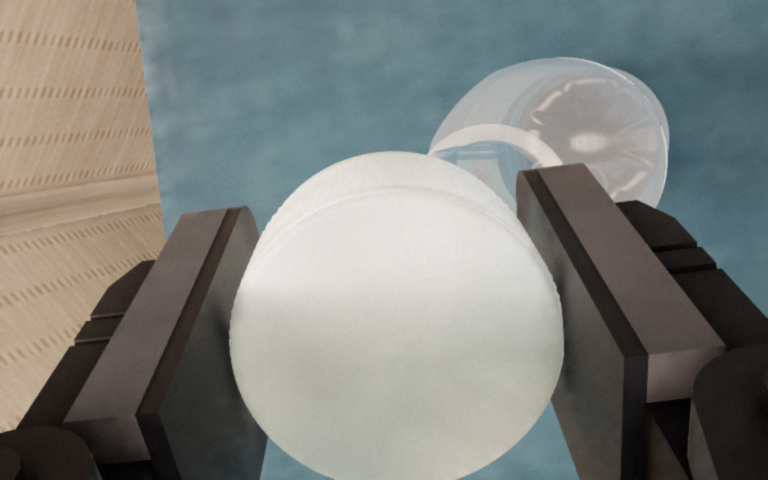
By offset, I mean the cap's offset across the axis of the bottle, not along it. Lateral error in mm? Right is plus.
2.0 mm

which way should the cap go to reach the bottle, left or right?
left

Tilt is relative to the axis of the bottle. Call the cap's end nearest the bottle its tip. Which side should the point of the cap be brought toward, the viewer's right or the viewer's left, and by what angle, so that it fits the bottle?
The viewer's right, 21.7°

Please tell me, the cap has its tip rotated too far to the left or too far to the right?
Too far to the left.

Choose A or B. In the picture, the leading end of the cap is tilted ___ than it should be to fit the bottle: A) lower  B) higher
B

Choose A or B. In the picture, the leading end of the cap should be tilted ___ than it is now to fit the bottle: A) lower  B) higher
A
